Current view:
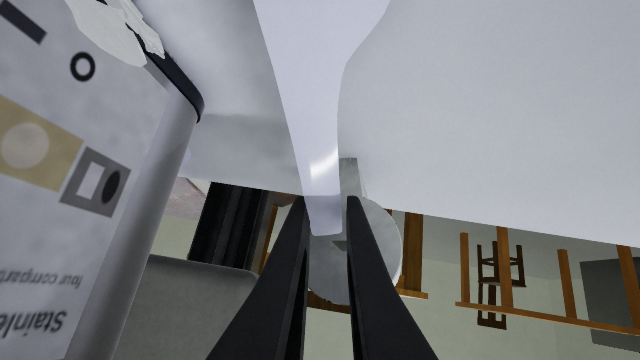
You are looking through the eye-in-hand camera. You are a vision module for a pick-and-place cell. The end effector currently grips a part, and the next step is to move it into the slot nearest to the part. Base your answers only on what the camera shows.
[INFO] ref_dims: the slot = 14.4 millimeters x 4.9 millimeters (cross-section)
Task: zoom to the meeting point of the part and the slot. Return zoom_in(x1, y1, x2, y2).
zoom_in(260, 150, 400, 290)
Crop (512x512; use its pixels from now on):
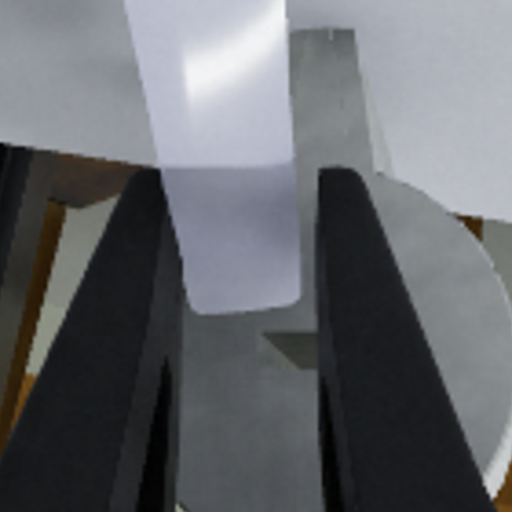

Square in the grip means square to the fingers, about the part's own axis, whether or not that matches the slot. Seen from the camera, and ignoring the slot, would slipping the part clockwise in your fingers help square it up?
Yes

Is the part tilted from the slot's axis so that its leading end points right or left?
Left

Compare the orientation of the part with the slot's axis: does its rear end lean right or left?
Right

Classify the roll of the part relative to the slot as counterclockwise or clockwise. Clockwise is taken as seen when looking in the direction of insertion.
Counterclockwise

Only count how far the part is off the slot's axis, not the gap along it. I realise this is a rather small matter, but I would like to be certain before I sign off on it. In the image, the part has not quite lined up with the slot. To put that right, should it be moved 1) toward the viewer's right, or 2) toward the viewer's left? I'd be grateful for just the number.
1

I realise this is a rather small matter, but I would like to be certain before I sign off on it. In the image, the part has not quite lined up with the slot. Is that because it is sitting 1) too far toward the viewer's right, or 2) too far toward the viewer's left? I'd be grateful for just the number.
2

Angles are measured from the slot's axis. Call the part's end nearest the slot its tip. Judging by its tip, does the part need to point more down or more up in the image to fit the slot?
up

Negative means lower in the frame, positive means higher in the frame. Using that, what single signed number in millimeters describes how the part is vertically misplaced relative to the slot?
+2.3 mm

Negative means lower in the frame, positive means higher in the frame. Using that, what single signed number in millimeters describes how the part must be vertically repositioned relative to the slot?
-2.3 mm

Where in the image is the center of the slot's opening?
(312, 350)

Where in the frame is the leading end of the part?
(245, 304)

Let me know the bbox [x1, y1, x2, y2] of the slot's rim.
[256, 331, 369, 370]

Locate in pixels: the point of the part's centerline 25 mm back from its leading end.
(241, 224)

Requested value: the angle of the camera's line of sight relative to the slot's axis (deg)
13.6

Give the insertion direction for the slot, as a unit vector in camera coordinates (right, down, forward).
[0.24, 0.38, 0.89]

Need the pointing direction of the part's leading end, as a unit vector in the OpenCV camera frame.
[0.04, 0.46, 0.89]

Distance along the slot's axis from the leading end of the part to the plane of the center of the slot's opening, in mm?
Can't tell exactly when looking along the axis: roughly 11 to 25 mm. A look from the side would settle it.

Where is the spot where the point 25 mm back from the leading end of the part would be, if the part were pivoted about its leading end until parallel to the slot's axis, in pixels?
(184, 245)

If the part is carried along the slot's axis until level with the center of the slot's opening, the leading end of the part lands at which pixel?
(275, 334)
